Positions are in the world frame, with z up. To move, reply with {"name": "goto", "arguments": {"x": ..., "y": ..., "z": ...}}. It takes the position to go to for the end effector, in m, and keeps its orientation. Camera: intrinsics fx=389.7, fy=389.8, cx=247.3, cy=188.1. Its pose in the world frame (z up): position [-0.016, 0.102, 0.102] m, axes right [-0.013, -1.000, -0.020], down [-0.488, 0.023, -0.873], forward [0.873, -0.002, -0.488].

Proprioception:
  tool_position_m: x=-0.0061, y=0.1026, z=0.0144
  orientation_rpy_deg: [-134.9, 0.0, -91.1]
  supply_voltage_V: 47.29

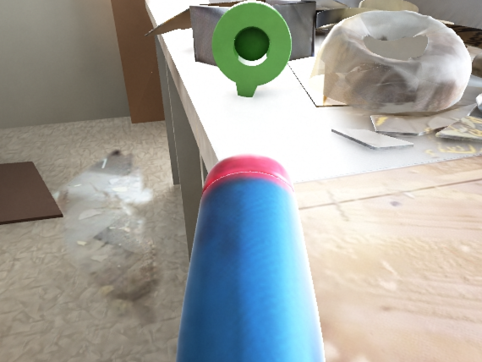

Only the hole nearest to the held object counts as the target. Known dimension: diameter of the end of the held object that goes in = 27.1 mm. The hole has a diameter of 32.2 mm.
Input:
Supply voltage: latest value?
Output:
47.29 V

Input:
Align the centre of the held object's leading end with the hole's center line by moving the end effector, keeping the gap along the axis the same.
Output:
{"name": "goto", "arguments": {"x": -0.0061, "y": 0.1028, "z": 0.0100}}
